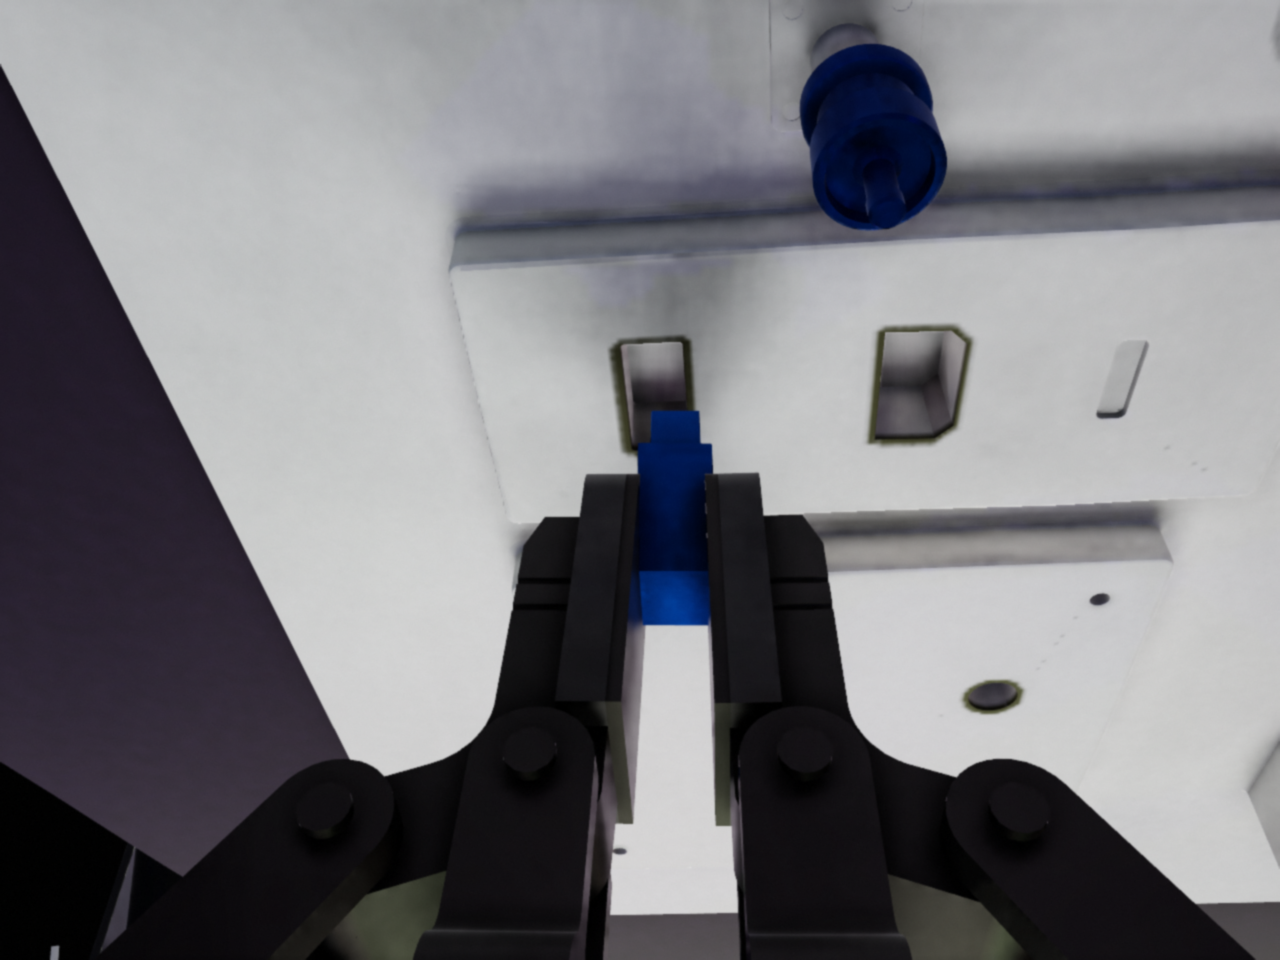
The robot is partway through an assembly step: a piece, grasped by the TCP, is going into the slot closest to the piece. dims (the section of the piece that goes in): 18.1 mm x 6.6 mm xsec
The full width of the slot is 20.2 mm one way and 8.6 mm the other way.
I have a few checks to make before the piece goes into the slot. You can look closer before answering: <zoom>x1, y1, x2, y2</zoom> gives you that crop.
<zoom>340, 130, 850, 640</zoom>
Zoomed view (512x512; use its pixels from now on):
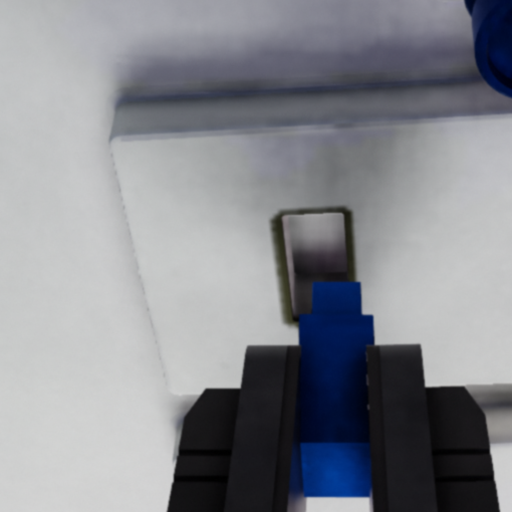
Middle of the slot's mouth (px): (317, 270)
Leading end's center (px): (339, 333)
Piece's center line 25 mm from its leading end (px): (339, 465)
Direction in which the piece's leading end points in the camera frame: [0.02, -0.65, 0.76]
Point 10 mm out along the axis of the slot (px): (317, 319)
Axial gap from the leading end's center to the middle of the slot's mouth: 9.7 mm
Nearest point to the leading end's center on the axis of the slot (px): (317, 318)
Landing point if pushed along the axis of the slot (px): (338, 285)

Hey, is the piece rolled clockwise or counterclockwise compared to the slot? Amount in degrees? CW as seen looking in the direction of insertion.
Clockwise, 0.9°

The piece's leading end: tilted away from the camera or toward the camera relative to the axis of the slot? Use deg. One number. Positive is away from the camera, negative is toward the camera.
+5.5

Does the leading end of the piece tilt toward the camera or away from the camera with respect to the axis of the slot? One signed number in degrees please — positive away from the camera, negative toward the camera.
+5.5

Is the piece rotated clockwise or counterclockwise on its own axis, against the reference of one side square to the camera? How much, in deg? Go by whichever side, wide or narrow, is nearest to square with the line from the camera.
Counterclockwise, 2.1°

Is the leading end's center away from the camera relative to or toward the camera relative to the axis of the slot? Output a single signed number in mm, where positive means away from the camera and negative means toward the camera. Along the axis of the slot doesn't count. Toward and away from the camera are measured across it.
+2.9

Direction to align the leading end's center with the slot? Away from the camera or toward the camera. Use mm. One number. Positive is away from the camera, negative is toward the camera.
-2.9

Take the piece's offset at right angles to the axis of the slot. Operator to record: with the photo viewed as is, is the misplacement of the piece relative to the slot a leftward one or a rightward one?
Rightward

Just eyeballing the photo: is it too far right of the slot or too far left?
It's too far right.
